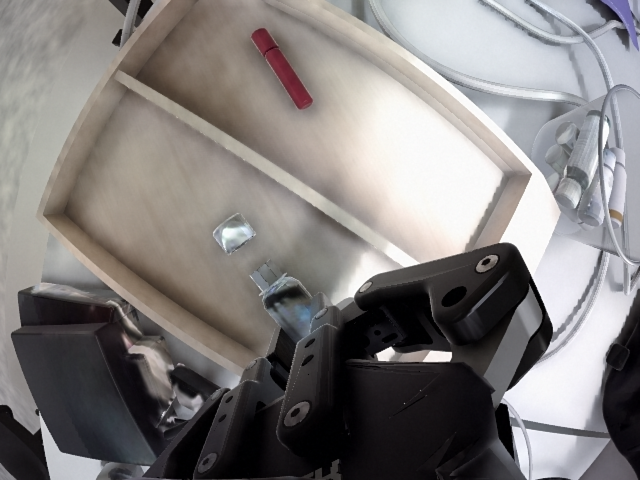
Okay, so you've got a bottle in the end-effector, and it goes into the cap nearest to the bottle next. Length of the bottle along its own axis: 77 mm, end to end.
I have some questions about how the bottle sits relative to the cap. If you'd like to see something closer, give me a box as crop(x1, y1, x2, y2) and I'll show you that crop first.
crop(210, 230, 340, 360)
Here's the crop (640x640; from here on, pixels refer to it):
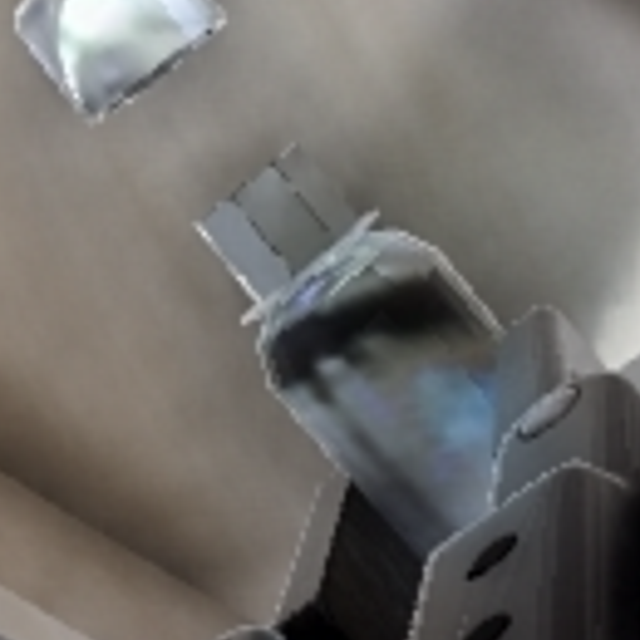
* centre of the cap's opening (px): [158, 71]
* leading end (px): [245, 184]
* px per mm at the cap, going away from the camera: 0.7
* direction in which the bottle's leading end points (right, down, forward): [-0.62, -0.78, -0.06]
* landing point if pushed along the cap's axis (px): [157, 70]
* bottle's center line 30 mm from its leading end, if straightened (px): [434, 415]
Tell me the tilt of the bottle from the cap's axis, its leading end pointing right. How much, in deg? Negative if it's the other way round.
0
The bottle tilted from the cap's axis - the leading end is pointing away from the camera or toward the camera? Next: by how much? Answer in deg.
away, 1 degree
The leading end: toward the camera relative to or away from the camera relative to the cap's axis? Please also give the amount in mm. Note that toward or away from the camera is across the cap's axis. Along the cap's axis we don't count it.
Hard to tell from this view: probably between 9.0 mm toward and 21.0 mm away. A closer look or another angle would help.
